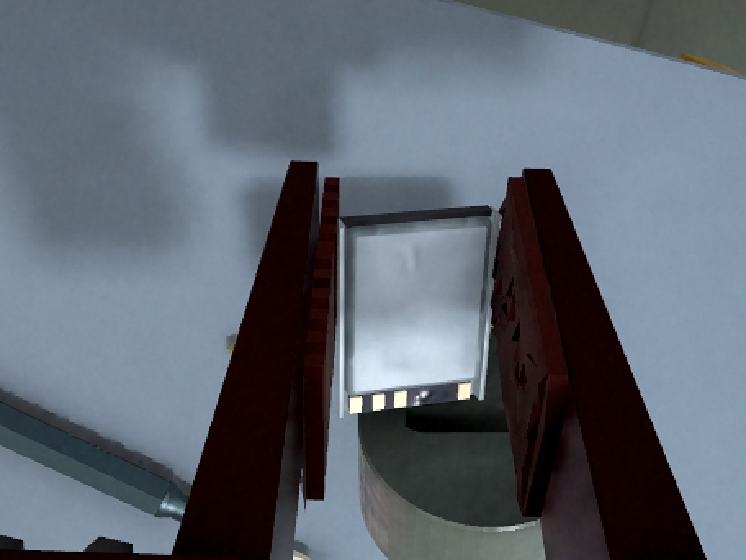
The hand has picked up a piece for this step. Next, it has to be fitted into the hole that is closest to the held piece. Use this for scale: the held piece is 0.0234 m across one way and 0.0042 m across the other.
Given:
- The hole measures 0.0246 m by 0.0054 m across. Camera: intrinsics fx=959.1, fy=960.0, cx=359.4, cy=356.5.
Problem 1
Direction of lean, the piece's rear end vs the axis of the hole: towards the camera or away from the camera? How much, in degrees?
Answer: away, 22.0°
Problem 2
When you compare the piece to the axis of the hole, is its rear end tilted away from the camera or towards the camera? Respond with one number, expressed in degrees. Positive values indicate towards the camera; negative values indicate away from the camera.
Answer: -22.0
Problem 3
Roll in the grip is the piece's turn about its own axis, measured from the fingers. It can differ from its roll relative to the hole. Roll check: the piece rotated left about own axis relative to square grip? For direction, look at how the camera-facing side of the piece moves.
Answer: no
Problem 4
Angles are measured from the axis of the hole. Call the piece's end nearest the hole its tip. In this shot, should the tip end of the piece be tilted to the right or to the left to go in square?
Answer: It should be tilted to the left.
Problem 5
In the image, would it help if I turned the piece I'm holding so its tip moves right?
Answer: No
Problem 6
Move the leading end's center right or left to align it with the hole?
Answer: right
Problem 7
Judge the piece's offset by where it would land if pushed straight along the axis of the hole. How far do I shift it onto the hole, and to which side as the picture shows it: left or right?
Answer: 11 mm to the right
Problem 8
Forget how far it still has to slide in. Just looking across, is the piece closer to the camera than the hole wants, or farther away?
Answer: closer
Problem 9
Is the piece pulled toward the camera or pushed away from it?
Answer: pulled
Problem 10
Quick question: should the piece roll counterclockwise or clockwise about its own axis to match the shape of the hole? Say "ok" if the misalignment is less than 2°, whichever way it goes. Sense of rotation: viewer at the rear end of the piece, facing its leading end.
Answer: clockwise
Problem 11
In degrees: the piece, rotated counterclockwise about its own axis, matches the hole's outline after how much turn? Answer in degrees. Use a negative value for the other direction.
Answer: -15.4
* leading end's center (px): x=409, y=405
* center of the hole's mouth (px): x=482, y=418
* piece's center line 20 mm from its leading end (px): x=414, y=286
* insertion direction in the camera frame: [0.01, 0.63, 0.77]
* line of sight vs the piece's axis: 58.5°
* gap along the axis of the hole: 6 mm
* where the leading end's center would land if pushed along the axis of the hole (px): x=408, y=427
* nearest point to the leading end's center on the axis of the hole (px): x=485, y=396
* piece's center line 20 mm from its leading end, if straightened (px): x=413, y=319
